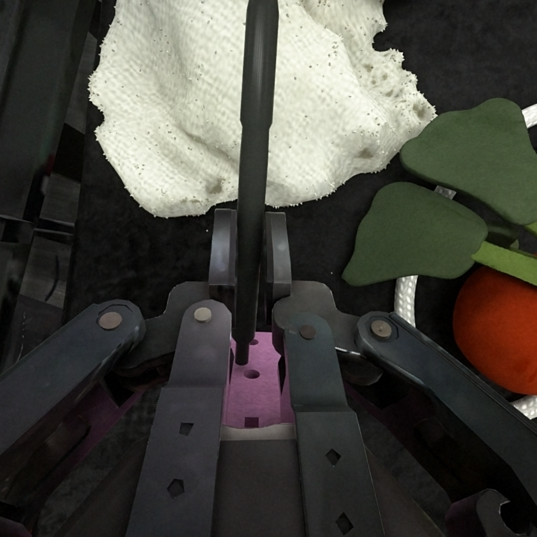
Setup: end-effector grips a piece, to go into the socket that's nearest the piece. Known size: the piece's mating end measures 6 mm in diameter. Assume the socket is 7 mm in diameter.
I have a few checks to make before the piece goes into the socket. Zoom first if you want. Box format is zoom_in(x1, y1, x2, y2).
zoom_in(190, 290, 310, 410)
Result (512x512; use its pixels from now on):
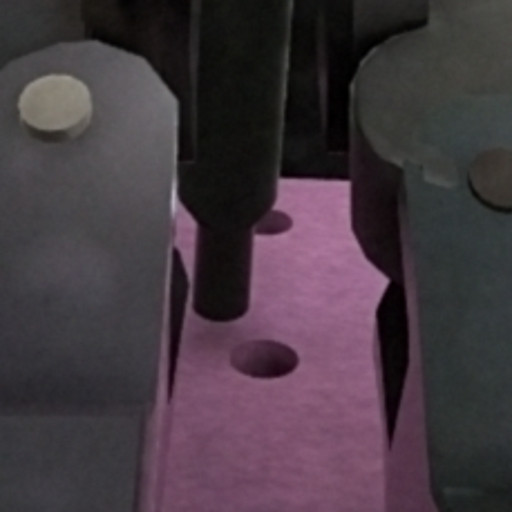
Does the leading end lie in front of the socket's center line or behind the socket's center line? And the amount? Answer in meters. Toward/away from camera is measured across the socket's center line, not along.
Behind, 0.0031 m
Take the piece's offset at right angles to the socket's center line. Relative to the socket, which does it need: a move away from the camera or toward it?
toward
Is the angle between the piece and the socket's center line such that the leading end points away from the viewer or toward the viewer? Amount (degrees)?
Away, 5°
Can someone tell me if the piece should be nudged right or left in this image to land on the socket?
It should be nudged right.
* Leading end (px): (220, 303)
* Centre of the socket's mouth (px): (264, 358)
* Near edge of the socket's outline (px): (263, 379)
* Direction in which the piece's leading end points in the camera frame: [-0.08, 0.93, 0.35]
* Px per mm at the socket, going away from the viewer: 5.6
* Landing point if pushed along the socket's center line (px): (218, 339)
